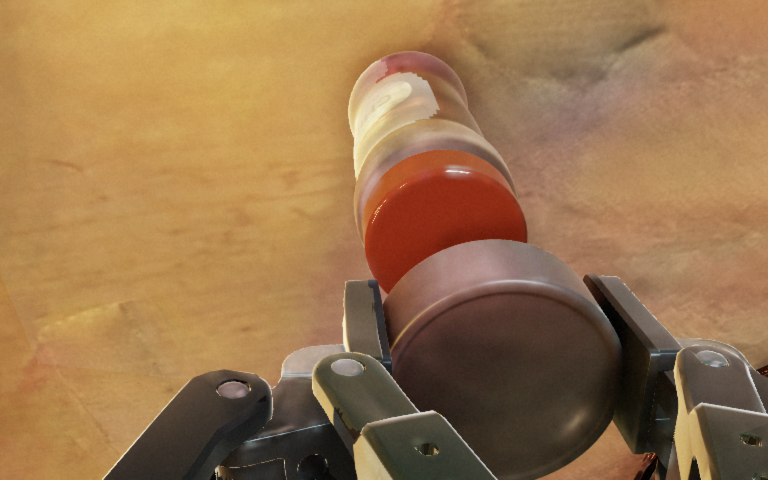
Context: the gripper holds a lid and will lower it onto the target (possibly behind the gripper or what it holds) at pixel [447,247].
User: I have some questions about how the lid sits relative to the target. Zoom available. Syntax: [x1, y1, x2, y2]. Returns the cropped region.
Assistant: [210, 50, 630, 470]
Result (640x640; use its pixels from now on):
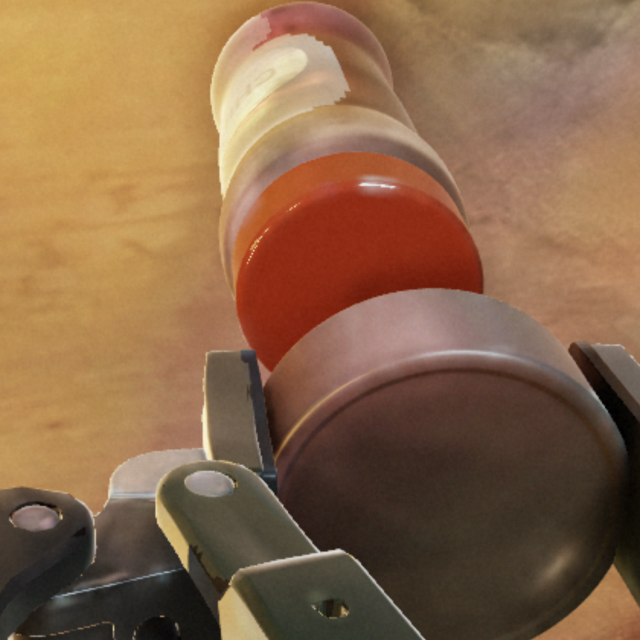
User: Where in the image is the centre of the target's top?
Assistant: (361, 300)
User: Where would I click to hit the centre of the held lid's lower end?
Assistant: (418, 443)
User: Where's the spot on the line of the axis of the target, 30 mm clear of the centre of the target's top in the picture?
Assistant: (391, 406)
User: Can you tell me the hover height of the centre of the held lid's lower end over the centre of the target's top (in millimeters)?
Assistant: 27.8
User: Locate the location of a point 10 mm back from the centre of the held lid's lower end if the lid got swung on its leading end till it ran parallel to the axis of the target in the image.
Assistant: (431, 487)
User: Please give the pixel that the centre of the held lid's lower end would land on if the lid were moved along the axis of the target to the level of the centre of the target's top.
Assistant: (388, 342)
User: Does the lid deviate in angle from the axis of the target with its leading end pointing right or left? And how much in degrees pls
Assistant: 2° left
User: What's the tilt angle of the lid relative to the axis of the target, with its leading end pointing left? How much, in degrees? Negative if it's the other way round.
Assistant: 2
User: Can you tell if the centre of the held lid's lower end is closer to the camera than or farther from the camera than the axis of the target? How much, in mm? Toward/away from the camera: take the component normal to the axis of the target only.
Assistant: 9.2 mm farther
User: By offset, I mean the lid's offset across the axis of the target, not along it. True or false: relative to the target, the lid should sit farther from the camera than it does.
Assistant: False
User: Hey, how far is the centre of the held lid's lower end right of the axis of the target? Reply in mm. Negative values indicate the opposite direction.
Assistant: 2.2
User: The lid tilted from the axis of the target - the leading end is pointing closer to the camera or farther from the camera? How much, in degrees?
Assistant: 4° farther
